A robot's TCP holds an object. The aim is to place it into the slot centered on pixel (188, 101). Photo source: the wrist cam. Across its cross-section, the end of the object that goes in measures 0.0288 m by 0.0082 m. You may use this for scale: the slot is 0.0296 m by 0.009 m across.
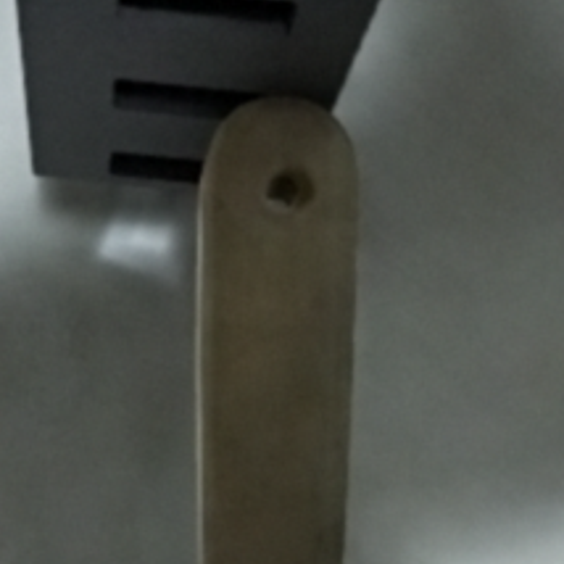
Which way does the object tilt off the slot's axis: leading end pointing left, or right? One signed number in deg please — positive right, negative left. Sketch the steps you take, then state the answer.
Leading end at (279, 106)
50 mm back along its center line: (274, 369)
If it were straight, that would be at (258, 361)
The difference has a component of 17.6 px right
At about 5.53 px/mm, that's 17.6 / 5.53 = 3.2 mm
Its tail end leans asin(3.2 / 50) = 4° that way, so its leading end points left
Answer: -4
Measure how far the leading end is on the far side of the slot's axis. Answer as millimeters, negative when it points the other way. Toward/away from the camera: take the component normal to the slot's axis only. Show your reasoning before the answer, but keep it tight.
Leading end at (279, 106), slot at (188, 101)
Gap along the axis ≈ 1.1 mm
Pushed straight in, it lands at (280, 100)
Its miss has a component of 4.0 px closer to the camera
Scale that way ≈ 3.41 px/mm
Offset = 4.0 / 3.41 = 1.2 mm
Answer: -1.2
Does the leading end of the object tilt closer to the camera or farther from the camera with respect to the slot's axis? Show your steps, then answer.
If it were straight, the object would be seen about 55° from end-on
It's seen about 60° from end-on
Its tail end leans 60 - 55 = 5° farther from the camera, so its leading end points closer to the camera
Answer: Closer
